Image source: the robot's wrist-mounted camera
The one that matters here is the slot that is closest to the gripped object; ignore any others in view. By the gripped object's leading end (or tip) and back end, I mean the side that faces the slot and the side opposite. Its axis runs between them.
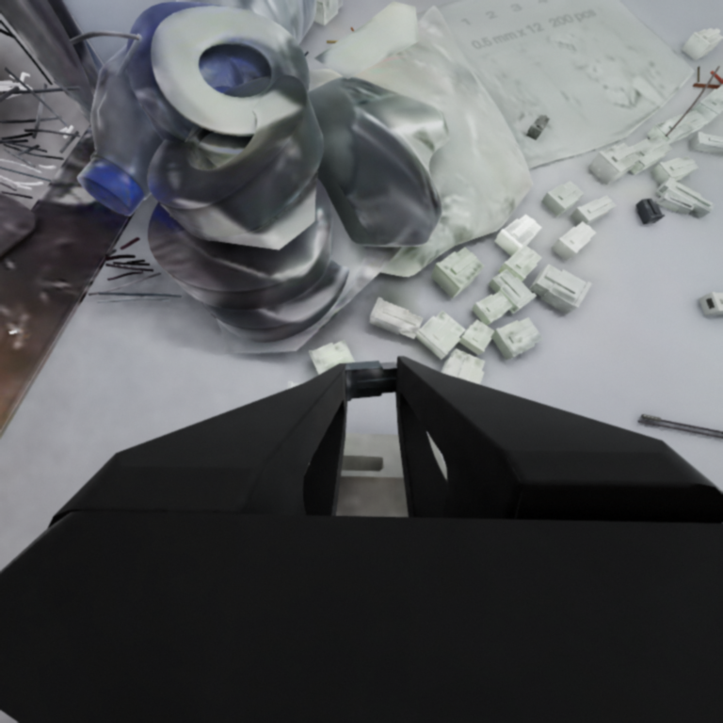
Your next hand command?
Swing the gripped object's back end 11.1° to the far side, pivoting on its leading end. Roll it 11.1° clockwise, as seen from its back end. Shift the gripped object 5.3 mm left. Then slide it straight in.

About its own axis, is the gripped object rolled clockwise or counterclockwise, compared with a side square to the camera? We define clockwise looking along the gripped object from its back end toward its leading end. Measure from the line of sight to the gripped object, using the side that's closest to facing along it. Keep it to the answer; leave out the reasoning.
Counterclockwise

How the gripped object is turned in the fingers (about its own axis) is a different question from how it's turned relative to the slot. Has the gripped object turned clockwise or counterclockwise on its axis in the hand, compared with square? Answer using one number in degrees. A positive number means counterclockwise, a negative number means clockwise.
12.2

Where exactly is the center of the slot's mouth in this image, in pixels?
(354, 462)

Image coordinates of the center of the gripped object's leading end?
(371, 394)

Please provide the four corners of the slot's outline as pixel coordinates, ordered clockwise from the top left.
(327, 455), (382, 456), (384, 471), (324, 469)

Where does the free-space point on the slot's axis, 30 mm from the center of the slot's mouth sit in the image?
(356, 389)

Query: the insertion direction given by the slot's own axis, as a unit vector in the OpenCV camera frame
[-0.03, 0.97, 0.24]

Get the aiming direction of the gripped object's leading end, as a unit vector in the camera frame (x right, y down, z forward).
[-0.01, 0.90, 0.43]

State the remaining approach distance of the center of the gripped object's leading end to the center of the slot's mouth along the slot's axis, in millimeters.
28.5 mm

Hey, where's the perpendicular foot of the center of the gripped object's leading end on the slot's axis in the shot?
(356, 393)

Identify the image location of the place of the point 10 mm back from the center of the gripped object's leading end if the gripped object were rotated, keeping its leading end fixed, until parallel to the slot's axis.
(372, 367)

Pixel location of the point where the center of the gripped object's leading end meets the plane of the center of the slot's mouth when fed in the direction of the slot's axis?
(368, 463)
